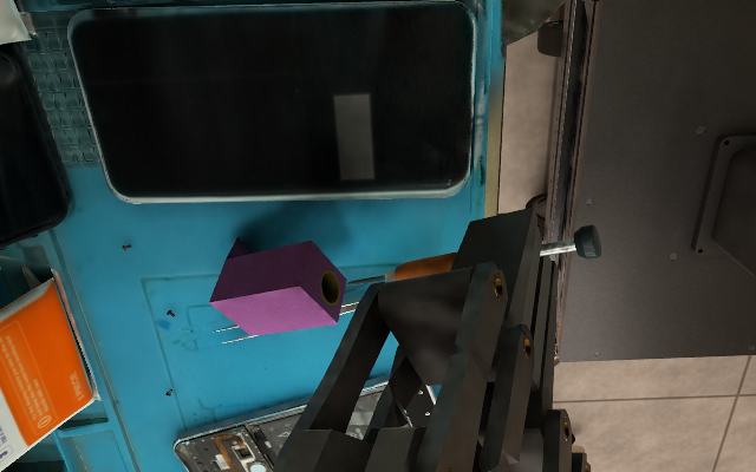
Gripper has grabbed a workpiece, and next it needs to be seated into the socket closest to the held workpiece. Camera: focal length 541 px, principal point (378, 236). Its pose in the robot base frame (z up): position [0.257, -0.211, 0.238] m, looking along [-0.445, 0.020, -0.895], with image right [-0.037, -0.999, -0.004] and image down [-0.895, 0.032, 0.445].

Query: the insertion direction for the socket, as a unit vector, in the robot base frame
[-0.33, 0.89, -0.30]
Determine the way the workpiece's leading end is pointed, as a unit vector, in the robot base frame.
[-0.37, 0.85, -0.39]
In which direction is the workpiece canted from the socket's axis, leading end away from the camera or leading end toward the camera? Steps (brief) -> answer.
Leading end at (346, 284)
50 mm back along its center line: (456, 265)
If it were straight, that would be at (461, 263)
The difference has a component of 4.3 px toward the camera
At about 0.85 px/mm, that's 4.3 / 0.85 = 5.1 mm
Its back end leans asin(5.1 / 50) = 6° that way, so its leading end points away from the camera
=> Away
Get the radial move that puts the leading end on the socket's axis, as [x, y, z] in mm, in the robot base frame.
[-0.4, -0.1, 0.2]
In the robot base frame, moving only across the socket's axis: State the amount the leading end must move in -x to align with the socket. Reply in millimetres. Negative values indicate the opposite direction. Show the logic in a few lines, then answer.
Move down in the image ≈ 0.4 mm, along [-0.85, -0.14, 0.51]
Move away from the camera ≈ 0.1 mm, along [-0.41, -0.43, -0.81]
x: 0.4 × -0.85 + 0.1 × -0.41 = -0.4 mm
=> 0.4
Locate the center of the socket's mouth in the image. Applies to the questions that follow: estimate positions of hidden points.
(330, 287)
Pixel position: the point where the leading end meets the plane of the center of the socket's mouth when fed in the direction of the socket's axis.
(330, 287)
